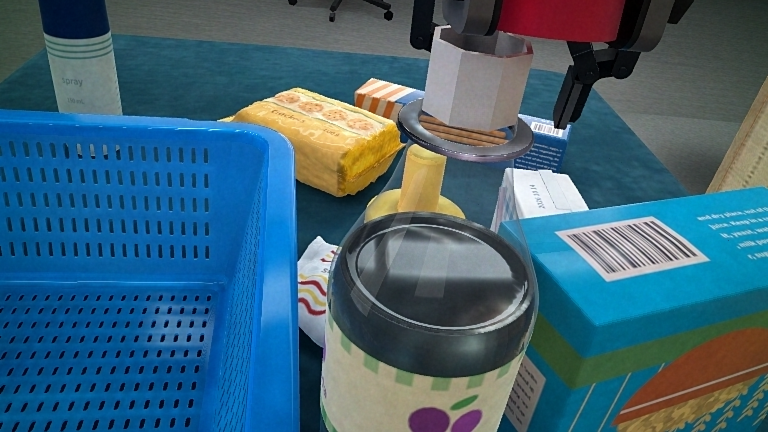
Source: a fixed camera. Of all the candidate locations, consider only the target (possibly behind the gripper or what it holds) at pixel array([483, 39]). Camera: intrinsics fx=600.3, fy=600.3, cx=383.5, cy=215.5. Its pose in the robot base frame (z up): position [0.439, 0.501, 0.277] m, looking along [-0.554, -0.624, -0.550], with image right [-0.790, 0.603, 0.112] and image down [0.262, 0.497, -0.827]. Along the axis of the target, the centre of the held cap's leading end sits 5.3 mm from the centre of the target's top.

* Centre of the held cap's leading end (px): (545, 29)
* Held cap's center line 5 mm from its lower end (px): (550, 5)
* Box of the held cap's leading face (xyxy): [478, 18, 615, 42]
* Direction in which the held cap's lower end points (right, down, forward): [-0.09, 0.90, 0.42]
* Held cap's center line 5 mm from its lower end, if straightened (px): (551, 6)
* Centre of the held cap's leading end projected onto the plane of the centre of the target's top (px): (539, 53)

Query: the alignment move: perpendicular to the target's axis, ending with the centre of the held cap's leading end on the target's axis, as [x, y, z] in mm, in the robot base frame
[6.2, -11.6, 0.0]

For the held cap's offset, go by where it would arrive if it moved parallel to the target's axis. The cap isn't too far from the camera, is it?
No, it isn't.

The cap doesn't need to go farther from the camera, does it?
Yes, it does.

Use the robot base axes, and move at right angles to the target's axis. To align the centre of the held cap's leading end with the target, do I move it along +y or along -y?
-y

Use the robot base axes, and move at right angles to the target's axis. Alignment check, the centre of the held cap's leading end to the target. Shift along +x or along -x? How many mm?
6.2 mm +x

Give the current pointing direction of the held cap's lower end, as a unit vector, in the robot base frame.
[0.07, 0.13, -0.99]

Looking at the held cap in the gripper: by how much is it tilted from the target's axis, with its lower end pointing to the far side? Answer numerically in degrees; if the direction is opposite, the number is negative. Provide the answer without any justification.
-7.8

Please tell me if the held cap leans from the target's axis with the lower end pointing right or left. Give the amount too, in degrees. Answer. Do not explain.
3.4° right

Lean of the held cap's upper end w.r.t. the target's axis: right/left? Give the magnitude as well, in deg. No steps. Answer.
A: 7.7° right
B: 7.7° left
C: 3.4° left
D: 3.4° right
C

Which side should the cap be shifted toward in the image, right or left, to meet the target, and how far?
Left, 12.9 mm

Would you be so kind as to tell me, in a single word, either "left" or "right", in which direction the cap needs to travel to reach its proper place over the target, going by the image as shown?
left
